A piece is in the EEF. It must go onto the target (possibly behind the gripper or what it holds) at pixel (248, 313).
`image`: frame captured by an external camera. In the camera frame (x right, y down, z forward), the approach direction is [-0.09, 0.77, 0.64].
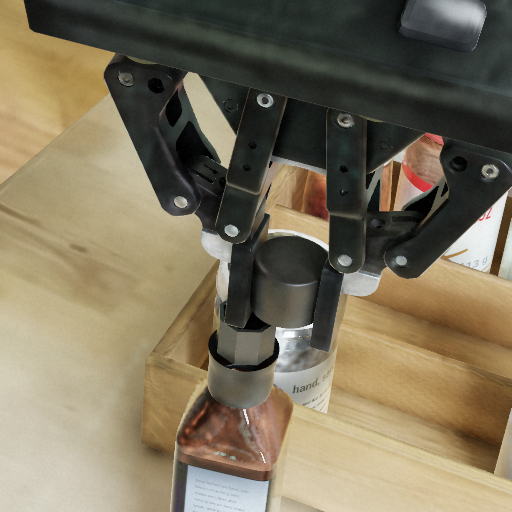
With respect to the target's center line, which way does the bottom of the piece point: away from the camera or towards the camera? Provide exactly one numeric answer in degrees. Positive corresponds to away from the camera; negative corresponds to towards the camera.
0

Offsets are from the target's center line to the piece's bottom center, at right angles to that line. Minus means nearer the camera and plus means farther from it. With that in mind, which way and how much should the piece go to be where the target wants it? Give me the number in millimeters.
+2 mm

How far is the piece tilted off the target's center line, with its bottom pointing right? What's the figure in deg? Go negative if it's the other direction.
0
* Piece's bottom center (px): (286, 303)
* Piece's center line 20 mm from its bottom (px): (292, 259)
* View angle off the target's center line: 48 deg
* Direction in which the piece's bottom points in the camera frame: [-0.08, 0.77, 0.63]
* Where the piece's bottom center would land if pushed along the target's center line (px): (284, 321)
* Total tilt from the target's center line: 0 deg
